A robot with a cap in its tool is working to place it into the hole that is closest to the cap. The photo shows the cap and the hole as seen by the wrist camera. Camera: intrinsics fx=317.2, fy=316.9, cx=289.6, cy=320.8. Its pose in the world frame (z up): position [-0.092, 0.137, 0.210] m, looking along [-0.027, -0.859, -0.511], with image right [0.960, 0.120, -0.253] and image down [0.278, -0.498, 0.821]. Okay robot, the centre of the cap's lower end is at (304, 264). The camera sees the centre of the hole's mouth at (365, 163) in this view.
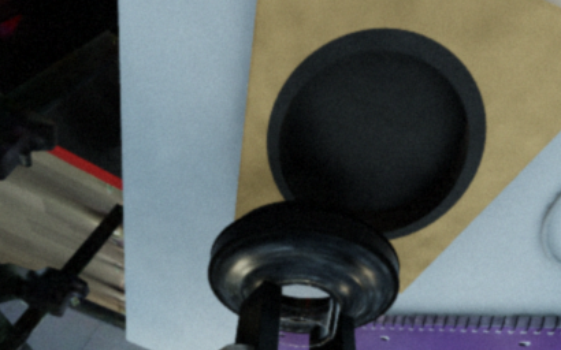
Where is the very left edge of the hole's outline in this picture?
(278, 141)

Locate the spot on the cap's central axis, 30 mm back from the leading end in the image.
(298, 325)

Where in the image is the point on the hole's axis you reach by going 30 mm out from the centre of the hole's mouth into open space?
(355, 207)

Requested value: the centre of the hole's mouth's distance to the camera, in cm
15.7 cm

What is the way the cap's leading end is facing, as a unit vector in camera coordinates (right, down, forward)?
[0.09, -0.88, 0.46]

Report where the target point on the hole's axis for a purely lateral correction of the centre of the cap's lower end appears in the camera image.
(350, 229)

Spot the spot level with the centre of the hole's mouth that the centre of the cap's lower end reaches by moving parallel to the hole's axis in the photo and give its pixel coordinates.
(323, 202)

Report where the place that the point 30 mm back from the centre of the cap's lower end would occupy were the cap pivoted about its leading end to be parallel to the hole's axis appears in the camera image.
(286, 320)

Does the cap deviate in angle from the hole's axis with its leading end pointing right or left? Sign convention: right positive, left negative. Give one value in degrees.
-10

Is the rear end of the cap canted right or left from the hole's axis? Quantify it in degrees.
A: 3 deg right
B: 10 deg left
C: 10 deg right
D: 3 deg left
C

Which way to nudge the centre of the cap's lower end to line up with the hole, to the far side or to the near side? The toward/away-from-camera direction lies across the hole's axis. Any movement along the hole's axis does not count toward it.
Near side

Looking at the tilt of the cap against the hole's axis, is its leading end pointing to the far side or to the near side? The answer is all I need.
Near side

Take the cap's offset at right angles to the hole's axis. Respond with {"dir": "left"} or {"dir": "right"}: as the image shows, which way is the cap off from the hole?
{"dir": "left"}

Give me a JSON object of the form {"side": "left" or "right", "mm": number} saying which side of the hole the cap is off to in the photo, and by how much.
{"side": "left", "mm": 13.9}

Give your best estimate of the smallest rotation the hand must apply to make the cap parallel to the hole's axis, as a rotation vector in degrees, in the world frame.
[-3, -10, 0]

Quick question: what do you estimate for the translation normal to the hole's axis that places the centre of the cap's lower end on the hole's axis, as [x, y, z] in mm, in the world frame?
[13.4, 24.8, 0.0]

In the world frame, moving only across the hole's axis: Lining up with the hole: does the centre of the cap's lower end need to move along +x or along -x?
+x

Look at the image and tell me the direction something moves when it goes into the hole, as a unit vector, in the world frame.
[0.00, 0.00, -1.00]
